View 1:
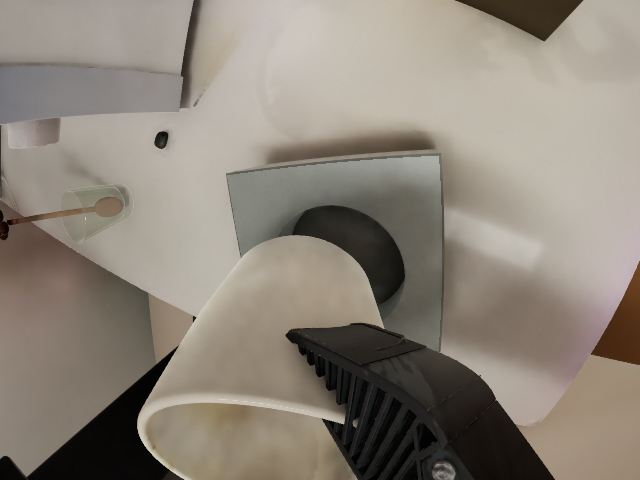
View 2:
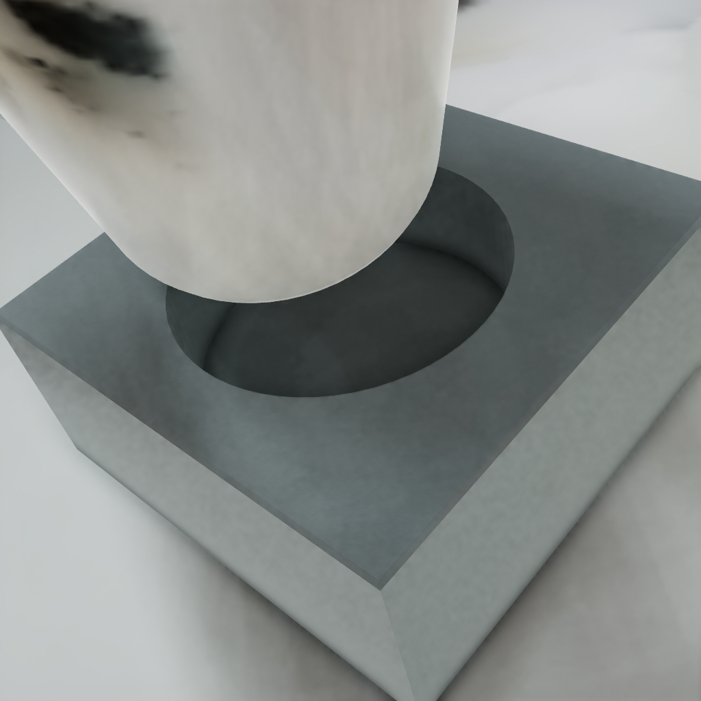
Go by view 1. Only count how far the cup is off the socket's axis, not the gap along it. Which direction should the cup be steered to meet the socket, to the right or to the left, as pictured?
It should be steered to the right.

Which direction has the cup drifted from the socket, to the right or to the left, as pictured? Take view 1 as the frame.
It has drifted to the left.

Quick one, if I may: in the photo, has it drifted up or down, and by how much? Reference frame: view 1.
Down, 2.8 mm

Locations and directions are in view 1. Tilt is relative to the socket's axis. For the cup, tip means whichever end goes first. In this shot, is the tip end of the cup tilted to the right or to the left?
It's tilted to the left.

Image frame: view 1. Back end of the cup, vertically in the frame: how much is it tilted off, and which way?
8.6°, down

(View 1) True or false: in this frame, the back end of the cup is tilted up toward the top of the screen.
False
